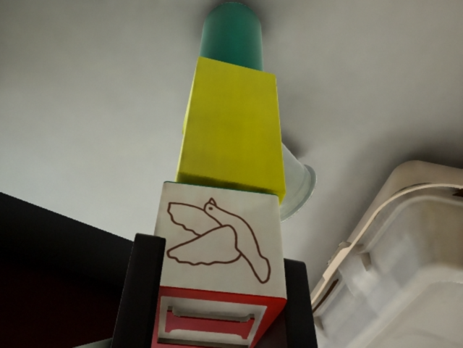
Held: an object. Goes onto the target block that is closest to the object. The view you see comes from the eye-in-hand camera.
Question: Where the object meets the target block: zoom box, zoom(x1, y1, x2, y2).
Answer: zoom(120, 108, 360, 348)
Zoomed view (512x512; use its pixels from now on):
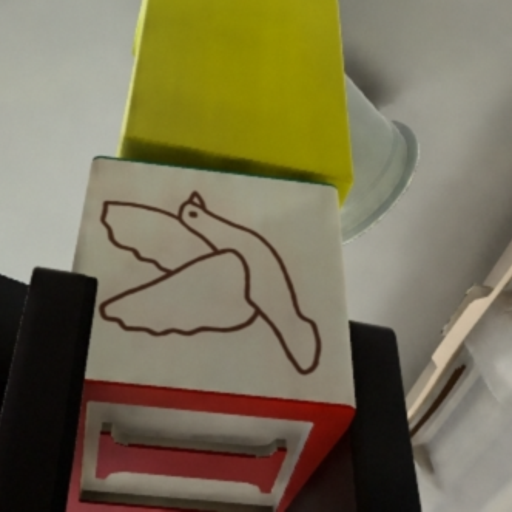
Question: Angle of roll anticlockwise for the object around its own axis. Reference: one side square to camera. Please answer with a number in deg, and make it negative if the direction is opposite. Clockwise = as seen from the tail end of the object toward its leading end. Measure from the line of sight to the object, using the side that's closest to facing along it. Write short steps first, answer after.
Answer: Across its leading end, its midline runs from (86, 234) to (313, 260)
Square to the camera, that would run from (86, 241) to (315, 253)
So it's rolled about 5° clockwise
Final answer: -5
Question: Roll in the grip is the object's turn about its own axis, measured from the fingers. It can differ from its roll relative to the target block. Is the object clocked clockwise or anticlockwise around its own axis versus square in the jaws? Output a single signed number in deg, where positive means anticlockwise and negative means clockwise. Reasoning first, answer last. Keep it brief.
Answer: Across its leading end, its midline runs from (86, 234) to (313, 260)
Square in the fingers, that would run from (88, 225) to (309, 268)
So it's rolled about 7° anticlockwise
Final answer: 7
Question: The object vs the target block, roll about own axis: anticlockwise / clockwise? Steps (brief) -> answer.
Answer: Across its leading end, its midline runs from (86, 234) to (313, 260)
Matched to the target block, that would run from (87, 227) to (310, 266)
So it's rolled about 5° anticlockwise
Final answer: anticlockwise
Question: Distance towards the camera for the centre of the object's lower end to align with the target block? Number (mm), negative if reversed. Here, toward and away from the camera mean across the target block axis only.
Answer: -0.4
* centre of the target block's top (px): (215, 235)
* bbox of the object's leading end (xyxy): [82, 154, 339, 324]
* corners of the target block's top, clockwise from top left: (123, 136), (357, 182), (289, 316), (89, 282)
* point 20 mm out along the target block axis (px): (208, 367)
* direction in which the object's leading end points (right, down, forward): [0.02, -0.70, 0.72]
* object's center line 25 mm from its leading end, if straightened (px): (190, 423)
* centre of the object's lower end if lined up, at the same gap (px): (214, 250)
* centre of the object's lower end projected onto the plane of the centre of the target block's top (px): (202, 232)
